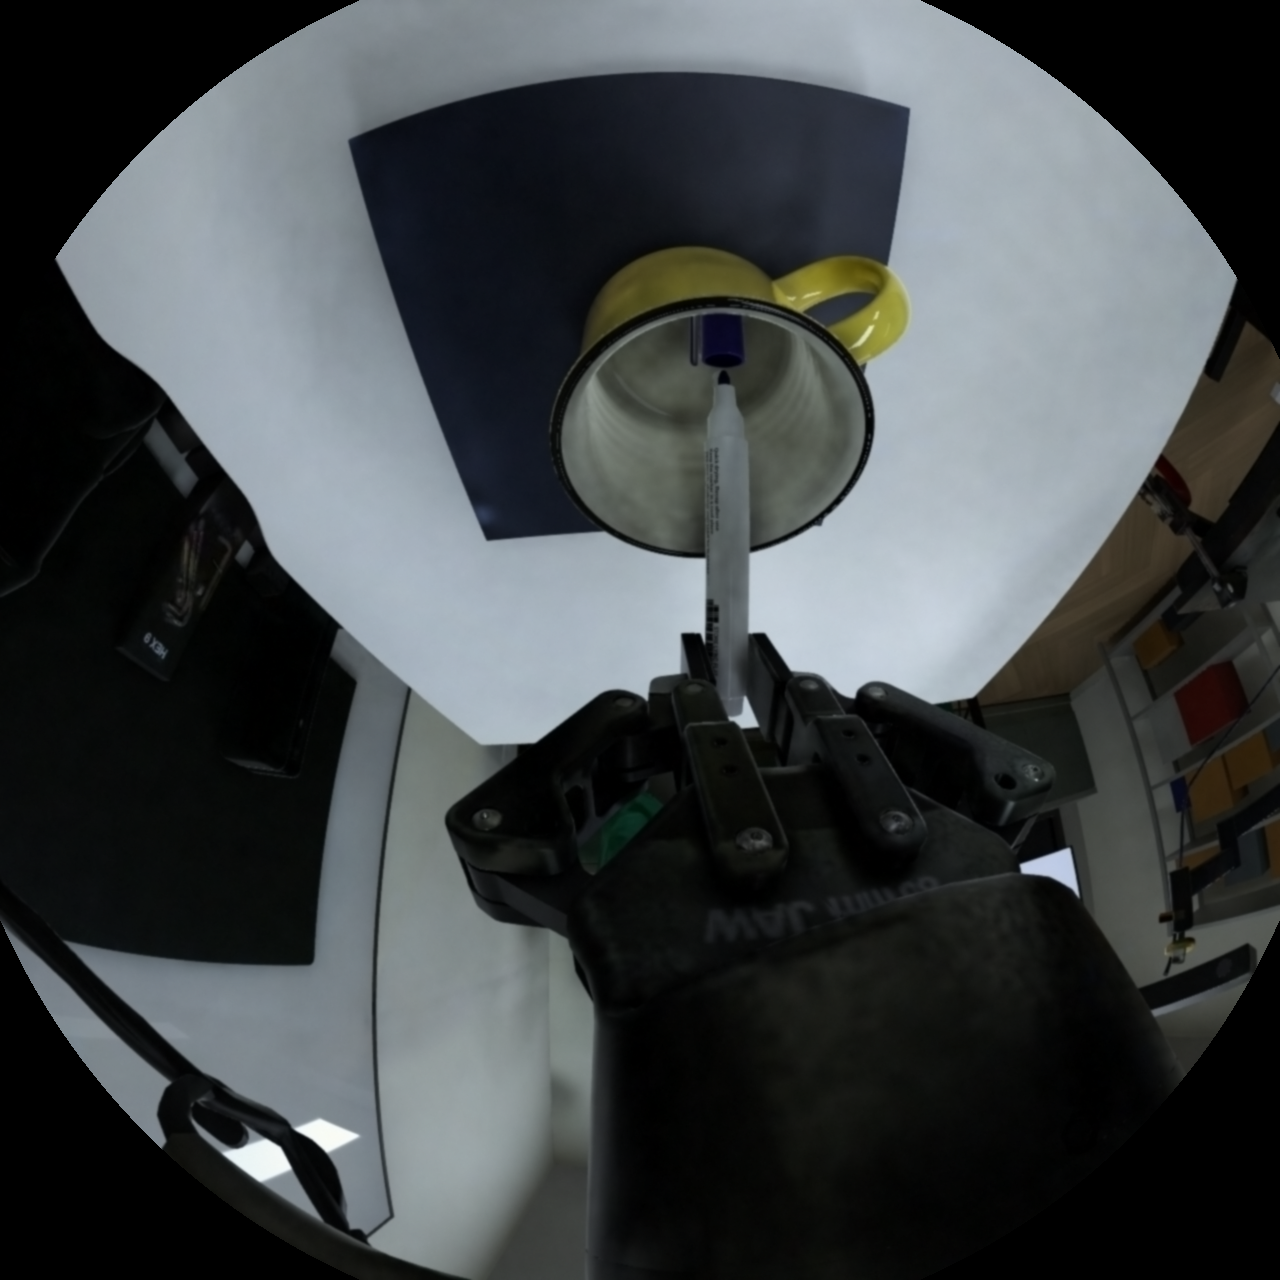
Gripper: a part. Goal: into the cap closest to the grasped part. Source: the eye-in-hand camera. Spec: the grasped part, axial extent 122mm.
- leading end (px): (723, 370)
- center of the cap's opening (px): (723, 360)
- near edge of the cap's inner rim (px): (723, 353)
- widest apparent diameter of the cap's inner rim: 37 px
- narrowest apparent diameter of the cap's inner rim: 13 px
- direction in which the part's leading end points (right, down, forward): [0.01, -1.00, -0.10]
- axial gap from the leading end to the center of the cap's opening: 3.0 mm
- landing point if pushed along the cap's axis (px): (723, 362)
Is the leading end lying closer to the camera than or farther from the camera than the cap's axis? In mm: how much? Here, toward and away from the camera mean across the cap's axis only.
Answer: 1.9 mm farther
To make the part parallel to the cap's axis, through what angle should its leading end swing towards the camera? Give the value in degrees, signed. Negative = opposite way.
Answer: +5
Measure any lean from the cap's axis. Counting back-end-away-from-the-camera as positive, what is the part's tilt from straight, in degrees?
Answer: -5 degrees
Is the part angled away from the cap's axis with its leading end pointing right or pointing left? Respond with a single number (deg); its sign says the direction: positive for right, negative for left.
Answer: -1
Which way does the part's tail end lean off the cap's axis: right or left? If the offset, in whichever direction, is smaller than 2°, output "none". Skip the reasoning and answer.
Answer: none
